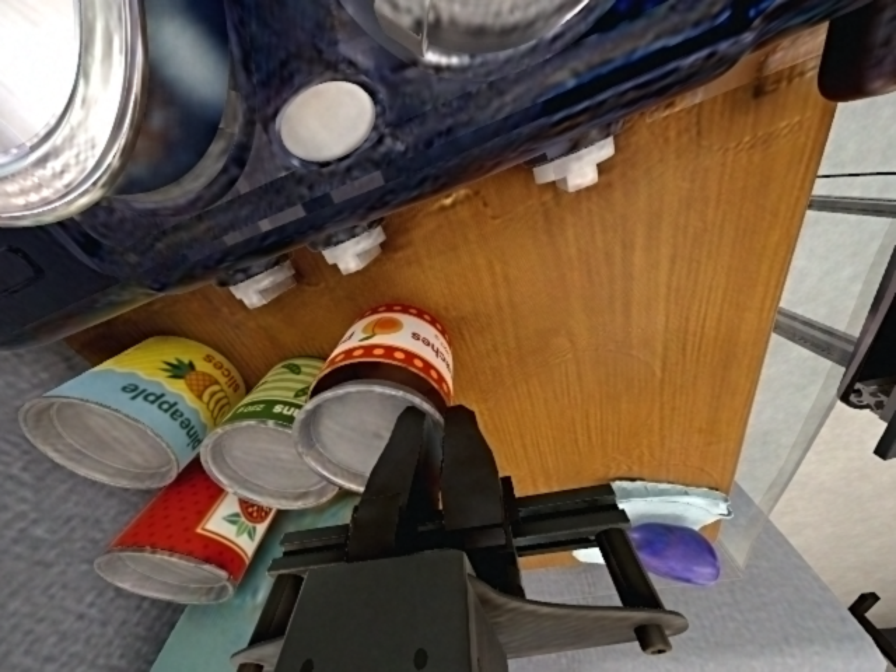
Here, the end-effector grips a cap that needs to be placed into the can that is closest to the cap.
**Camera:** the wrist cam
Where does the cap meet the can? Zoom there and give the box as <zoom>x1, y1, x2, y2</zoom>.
<zoom>230, 280, 510, 560</zoom>
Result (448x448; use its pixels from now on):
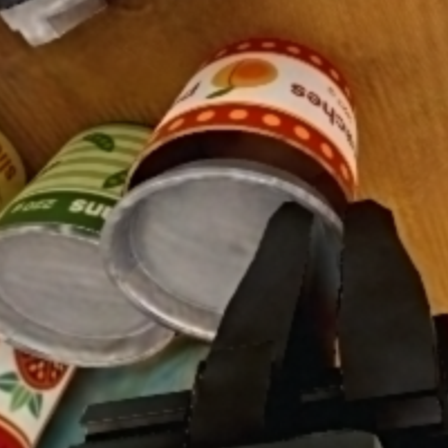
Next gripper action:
Shift the cap 1.5 mm left and 3.7 mm closer to the camera. Then guide it straight in.
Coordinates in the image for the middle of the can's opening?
[240, 220]
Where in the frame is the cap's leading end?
[239, 243]
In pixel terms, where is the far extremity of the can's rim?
[220, 288]
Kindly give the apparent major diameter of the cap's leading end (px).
221
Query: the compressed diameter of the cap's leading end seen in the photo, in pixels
150
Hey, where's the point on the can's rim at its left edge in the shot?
[126, 191]
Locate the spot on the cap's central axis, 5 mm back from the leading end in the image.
[234, 258]
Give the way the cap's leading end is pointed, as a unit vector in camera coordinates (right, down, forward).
[0.01, -0.49, 0.87]
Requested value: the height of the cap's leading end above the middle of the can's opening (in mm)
4.8
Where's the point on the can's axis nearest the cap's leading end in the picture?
[236, 233]
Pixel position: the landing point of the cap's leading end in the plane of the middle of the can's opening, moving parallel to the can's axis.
[243, 230]
